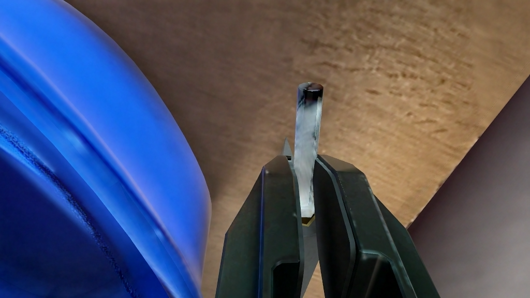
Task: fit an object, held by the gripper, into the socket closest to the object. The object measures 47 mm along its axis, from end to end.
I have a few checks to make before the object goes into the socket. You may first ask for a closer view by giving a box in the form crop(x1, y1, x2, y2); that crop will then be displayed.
crop(230, 110, 390, 270)
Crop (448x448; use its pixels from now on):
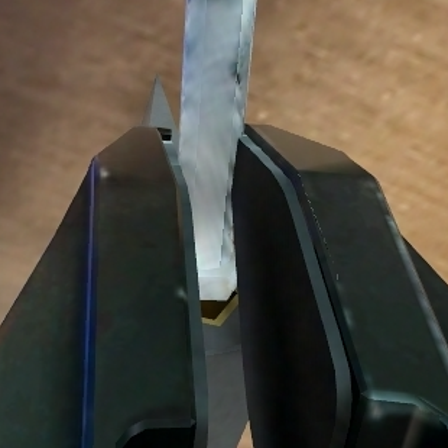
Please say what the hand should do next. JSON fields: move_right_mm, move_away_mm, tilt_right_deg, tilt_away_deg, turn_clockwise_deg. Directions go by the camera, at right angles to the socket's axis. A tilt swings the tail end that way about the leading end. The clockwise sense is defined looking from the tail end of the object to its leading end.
{"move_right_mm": -2.2, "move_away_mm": -0.2, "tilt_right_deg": 12, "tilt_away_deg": 11, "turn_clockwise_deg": 0}
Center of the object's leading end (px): (200, 274)
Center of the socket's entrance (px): (181, 280)
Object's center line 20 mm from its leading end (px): (210, 146)
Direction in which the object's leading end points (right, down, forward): [0.00, 0.86, 0.52]
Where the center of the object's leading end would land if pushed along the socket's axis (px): (196, 285)
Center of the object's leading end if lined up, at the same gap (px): (184, 269)
